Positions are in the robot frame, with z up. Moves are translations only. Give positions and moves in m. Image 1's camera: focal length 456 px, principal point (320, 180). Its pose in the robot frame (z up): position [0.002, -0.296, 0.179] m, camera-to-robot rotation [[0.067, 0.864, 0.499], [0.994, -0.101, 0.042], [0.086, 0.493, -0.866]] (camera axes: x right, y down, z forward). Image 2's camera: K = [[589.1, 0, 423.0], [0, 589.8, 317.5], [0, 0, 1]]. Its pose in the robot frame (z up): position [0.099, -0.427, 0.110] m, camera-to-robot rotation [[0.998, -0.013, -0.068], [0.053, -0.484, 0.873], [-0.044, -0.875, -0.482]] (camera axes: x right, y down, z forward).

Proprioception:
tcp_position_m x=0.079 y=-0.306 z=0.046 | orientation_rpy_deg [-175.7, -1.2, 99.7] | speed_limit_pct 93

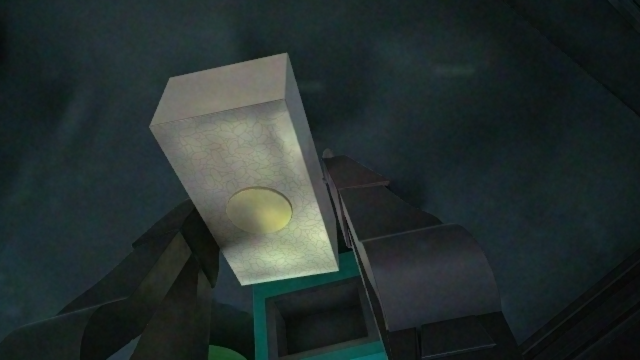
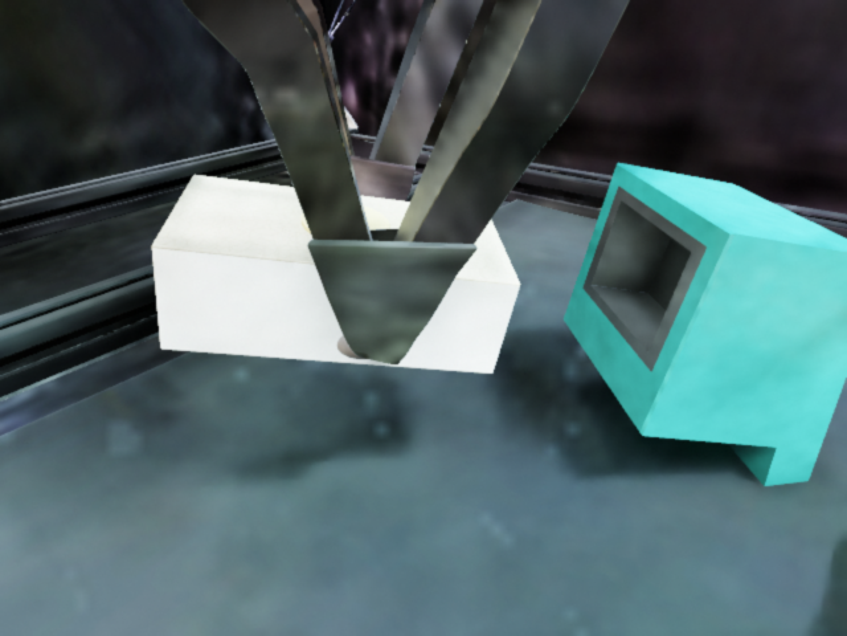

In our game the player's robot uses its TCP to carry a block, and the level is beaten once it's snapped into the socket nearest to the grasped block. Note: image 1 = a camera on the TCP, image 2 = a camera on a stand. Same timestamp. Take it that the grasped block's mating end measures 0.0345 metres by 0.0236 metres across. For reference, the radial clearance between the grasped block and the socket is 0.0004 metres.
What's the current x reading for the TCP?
0.079 m
